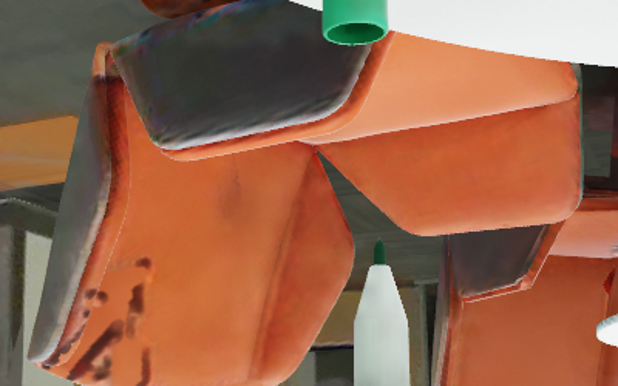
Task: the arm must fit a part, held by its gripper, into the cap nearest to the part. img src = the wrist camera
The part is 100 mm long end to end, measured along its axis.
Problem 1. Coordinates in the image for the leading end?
[379, 236]
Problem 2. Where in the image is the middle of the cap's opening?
[355, 33]
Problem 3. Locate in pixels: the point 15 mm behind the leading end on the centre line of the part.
[380, 329]
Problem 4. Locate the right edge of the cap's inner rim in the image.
[384, 32]
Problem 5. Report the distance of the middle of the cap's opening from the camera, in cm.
19.2 cm
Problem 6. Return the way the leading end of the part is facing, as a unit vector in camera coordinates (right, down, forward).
[0.02, -0.97, 0.24]
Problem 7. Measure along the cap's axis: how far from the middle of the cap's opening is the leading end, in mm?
33.9 mm
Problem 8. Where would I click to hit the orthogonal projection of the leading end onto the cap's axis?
[358, 236]
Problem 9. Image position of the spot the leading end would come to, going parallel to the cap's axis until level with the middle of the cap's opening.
[375, 33]
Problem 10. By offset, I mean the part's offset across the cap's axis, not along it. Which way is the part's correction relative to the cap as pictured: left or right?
Left
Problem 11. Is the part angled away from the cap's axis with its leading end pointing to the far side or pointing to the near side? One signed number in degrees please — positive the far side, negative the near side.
4
